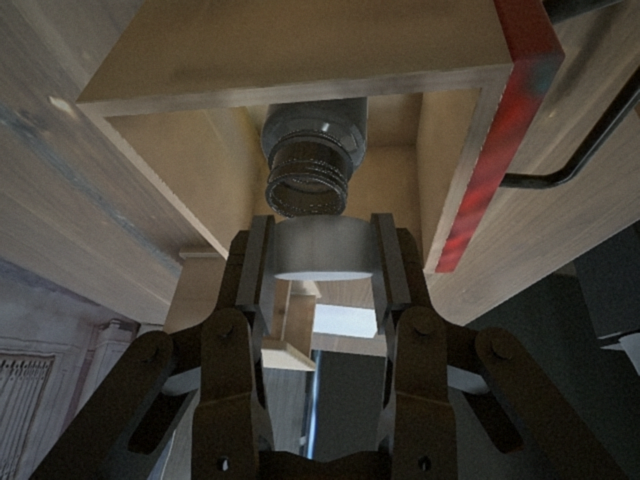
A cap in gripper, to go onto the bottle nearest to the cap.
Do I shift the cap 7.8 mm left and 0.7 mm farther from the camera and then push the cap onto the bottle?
Not yet. Tilt the cap's rear end 7° left and 16° closer to the camera, pivoting on its leading end. Then make that move, and slide it straight on.
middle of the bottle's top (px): [305, 203]
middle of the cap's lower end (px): [322, 228]
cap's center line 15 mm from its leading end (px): [323, 267]
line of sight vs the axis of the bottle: 56°
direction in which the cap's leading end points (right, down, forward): [-0.01, -0.98, 0.20]
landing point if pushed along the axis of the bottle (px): [325, 204]
